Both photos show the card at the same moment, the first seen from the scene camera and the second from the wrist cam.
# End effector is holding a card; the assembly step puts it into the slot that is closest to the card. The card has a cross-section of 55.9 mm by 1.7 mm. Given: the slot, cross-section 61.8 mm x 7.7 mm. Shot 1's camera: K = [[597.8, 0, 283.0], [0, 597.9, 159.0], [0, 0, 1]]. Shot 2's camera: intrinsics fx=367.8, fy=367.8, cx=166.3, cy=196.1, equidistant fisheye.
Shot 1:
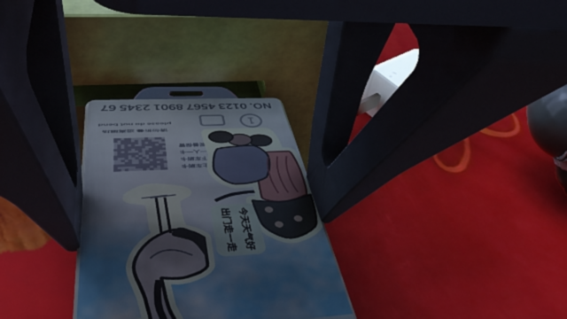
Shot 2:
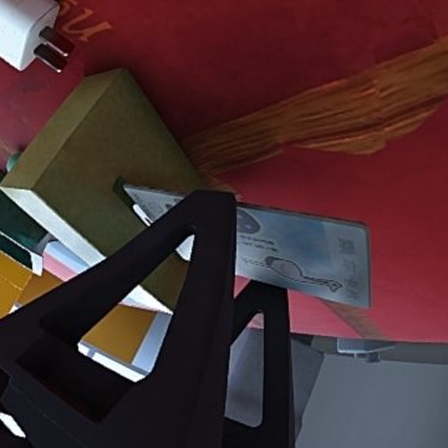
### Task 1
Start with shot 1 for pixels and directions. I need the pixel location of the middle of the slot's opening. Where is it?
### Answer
[164, 93]

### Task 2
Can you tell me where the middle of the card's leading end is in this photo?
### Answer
[185, 87]

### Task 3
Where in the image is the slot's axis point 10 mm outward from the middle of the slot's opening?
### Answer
[167, 115]

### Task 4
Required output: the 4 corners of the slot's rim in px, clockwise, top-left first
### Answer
[53, 86], [266, 80], [264, 99], [57, 106]

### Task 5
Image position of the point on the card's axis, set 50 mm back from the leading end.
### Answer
[203, 208]

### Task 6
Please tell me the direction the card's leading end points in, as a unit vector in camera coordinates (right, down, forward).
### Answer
[-0.20, -0.66, 0.72]

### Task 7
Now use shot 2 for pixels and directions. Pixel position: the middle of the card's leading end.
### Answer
[145, 222]

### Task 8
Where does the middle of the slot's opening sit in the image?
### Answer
[153, 223]

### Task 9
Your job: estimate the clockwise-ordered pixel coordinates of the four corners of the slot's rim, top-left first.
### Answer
[119, 173], [186, 251], [180, 263], [110, 188]

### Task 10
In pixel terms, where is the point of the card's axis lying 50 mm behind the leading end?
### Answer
[245, 246]

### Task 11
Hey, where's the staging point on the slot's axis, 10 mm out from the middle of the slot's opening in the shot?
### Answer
[170, 226]

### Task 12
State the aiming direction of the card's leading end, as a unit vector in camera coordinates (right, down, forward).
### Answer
[-0.74, -0.13, 0.66]

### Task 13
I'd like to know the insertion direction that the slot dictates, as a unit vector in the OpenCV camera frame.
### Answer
[-0.77, -0.07, 0.64]

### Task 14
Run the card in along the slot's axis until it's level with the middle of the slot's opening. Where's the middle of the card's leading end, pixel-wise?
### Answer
[144, 222]

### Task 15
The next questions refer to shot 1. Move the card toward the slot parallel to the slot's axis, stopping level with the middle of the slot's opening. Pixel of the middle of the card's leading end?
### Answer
[184, 85]

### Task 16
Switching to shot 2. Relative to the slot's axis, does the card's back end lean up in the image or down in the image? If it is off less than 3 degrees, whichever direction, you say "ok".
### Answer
Down

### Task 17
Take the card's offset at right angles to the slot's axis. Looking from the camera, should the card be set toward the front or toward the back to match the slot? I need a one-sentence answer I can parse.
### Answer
It should be set toward the back.

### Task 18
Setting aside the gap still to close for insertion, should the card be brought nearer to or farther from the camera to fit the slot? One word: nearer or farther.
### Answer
farther

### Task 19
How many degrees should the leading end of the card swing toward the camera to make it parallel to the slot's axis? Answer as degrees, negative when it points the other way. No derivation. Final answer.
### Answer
1

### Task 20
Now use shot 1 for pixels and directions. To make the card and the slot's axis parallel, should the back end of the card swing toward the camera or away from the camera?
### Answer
Away

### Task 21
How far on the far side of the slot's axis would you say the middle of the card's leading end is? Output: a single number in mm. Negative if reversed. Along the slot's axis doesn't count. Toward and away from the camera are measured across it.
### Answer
-2

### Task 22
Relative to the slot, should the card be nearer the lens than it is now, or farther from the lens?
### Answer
Farther

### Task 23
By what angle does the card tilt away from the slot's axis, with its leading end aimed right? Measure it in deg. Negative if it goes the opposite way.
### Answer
1
